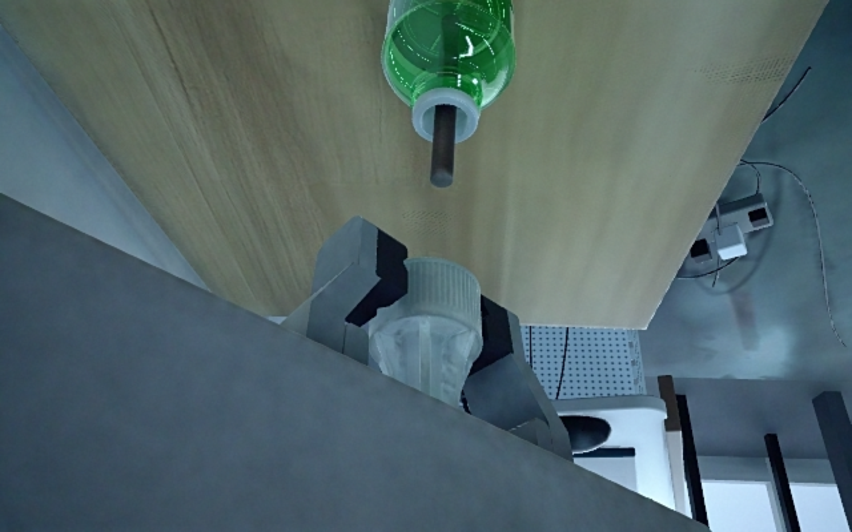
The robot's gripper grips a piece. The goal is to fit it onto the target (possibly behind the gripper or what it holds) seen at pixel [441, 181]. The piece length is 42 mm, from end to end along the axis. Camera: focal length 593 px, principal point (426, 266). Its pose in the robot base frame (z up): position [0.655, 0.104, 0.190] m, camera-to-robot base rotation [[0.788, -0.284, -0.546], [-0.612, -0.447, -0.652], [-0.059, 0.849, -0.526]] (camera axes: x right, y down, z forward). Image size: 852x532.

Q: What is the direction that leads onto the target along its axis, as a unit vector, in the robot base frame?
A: [0.00, 0.00, -1.00]
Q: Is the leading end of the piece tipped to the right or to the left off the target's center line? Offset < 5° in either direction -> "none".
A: none
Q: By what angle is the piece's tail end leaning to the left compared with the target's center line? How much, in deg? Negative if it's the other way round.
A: -4
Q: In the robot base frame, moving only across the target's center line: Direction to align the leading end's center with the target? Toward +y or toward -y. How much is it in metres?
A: -y, 0.002 m
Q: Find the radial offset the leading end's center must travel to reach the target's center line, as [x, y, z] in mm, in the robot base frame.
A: [2.1, -1.6, 0.0]
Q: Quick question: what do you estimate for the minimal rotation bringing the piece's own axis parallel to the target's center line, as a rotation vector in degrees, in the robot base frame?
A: [6, -10, 0]
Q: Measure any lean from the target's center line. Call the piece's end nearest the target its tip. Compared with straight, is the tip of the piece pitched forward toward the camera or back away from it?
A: The tip is pitched back away from the camera.
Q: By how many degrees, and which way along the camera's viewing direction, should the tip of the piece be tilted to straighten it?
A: 11° toward the camera
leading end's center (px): (424, 292)
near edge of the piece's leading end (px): (426, 254)
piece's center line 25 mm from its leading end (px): (425, 376)
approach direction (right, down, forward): [0.06, -0.85, 0.53]
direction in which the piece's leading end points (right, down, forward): [-0.01, -0.74, 0.67]
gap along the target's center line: 0.038 m
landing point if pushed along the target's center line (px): (432, 180)
